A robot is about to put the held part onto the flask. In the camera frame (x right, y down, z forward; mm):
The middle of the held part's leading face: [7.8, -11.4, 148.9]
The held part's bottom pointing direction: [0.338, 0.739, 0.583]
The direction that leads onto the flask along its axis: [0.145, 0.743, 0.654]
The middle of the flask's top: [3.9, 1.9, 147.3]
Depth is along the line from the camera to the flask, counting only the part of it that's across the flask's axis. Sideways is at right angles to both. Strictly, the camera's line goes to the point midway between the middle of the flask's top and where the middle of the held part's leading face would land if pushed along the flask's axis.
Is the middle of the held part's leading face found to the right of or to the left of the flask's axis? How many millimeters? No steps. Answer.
right, 5.8 mm
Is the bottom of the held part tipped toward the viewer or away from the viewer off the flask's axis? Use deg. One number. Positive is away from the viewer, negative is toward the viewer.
-4
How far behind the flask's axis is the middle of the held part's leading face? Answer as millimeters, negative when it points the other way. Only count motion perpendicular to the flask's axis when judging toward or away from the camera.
9.6
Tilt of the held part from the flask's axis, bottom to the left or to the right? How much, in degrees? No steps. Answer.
right, 11°
